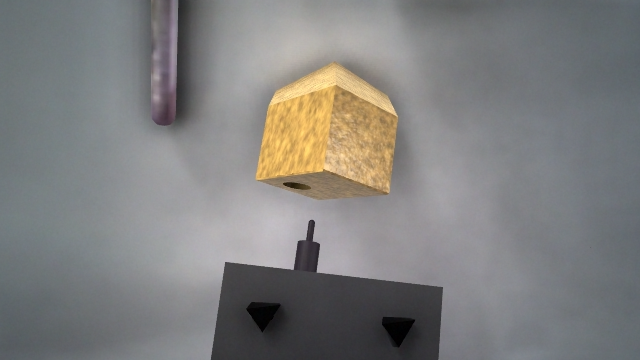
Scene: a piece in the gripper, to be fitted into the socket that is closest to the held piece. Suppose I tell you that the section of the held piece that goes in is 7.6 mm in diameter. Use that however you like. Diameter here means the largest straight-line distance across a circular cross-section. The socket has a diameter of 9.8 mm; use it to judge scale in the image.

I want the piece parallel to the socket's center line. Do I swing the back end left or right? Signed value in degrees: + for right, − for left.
0

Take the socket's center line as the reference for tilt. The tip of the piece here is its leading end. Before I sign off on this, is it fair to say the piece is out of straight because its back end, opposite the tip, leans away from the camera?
No

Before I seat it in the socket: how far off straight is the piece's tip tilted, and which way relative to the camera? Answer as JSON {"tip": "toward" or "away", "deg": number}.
{"tip": "away", "deg": 7}

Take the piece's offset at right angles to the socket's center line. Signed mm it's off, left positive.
-6.9 mm

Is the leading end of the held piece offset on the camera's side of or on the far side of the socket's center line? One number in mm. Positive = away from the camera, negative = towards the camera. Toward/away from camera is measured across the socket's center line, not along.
0.4

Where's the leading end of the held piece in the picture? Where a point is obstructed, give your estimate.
(312,219)

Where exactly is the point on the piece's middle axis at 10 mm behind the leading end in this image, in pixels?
(308,248)

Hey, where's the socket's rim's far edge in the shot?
(296,189)

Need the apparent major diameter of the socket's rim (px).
28

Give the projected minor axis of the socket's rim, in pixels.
6

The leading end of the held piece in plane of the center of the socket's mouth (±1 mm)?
No

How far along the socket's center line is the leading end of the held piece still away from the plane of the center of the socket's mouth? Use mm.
10.7 mm

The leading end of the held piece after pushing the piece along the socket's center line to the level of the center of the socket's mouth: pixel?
(316,189)
